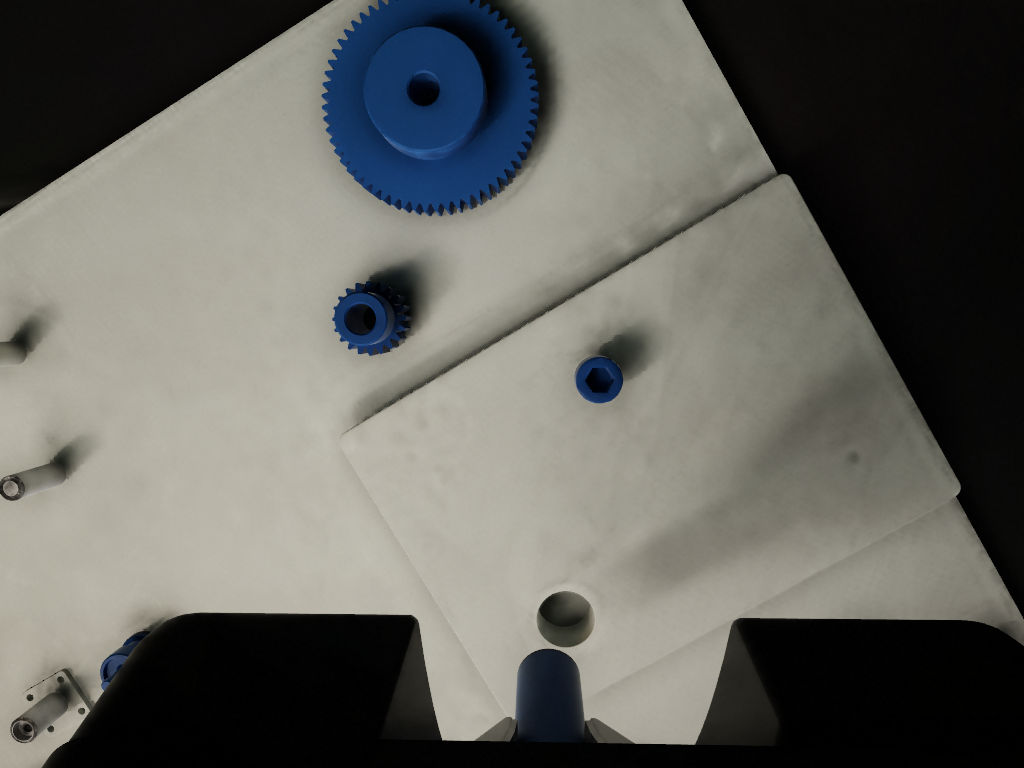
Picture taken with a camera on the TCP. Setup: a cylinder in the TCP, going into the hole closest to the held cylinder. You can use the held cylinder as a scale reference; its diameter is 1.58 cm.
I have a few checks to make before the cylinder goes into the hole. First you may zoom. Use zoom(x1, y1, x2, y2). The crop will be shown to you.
zoom(390, 508, 650, 768)
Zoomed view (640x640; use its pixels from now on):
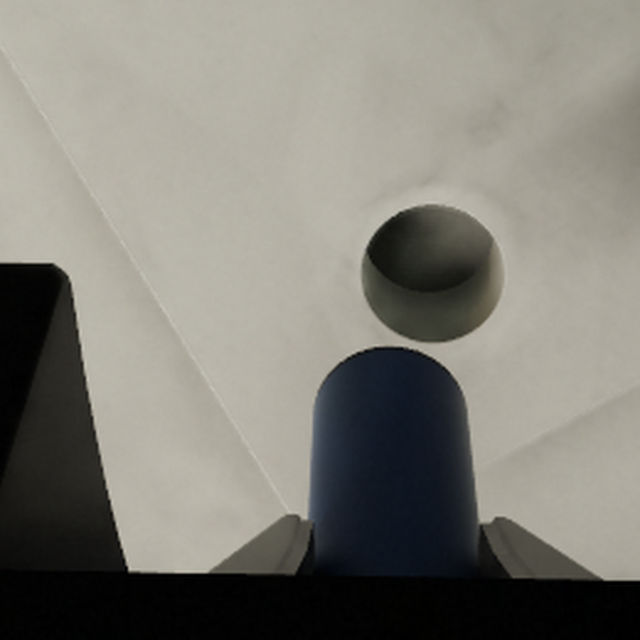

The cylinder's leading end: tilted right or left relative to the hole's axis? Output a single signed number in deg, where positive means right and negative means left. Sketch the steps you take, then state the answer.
Leading end at [390, 415]
20 mm back along its center line: [393, 540]
If it were straight, that would be at [395, 526]
The difference has a component of 2.4 px left
At about 11.0 px/mm, that's 2.4 / 11.0 = 0.2 mm
Its tail end leans asin(0.2 / 20) = 1° that way, so its leading end points right
So: +1

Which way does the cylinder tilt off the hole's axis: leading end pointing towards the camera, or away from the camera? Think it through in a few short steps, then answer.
If it were straight, the cylinder would be seen about 28° from end-on
It's seen about 32° from end-on
Its tail end leans 32 - 28 = 4° away from the camera, so its leading end points towards the camera
So: Towards
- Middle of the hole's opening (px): [433, 274]
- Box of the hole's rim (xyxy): [362, 205, 503, 341]
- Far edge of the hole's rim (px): [438, 342]
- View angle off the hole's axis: 24 degrees
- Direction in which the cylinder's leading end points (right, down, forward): [0.04, -0.16, 0.99]
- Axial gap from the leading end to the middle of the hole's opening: 33.6 mm
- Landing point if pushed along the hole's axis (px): [384, 275]
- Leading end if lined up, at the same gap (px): [448, 413]
